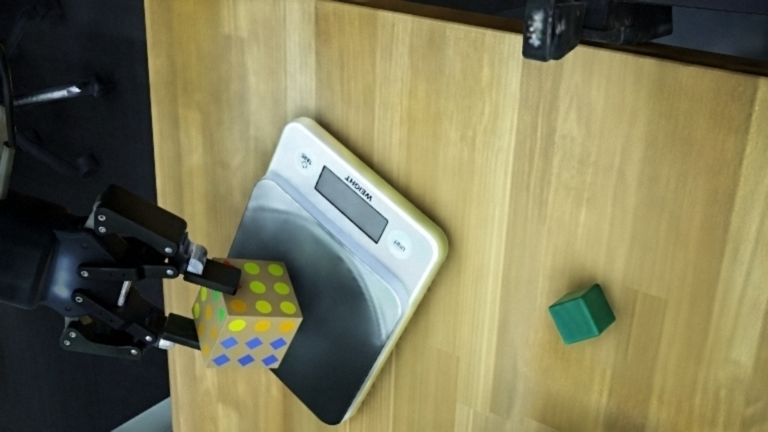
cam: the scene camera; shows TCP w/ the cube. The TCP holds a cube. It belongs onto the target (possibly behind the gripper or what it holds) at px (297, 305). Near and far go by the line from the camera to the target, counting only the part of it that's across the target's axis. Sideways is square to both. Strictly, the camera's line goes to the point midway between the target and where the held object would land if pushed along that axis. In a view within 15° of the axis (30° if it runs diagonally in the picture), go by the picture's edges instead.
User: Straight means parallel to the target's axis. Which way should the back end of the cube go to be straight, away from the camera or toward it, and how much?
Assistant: Toward the camera, 13 degrees.
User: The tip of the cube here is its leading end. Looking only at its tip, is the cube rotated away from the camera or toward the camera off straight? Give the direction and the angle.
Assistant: Toward the camera, 13°
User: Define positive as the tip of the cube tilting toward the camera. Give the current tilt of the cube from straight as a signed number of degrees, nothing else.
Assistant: 13
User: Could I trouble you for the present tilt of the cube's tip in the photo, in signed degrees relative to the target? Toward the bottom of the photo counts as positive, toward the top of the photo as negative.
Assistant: +28°
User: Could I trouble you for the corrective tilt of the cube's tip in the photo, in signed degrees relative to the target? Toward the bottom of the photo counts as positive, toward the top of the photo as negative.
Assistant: -28°
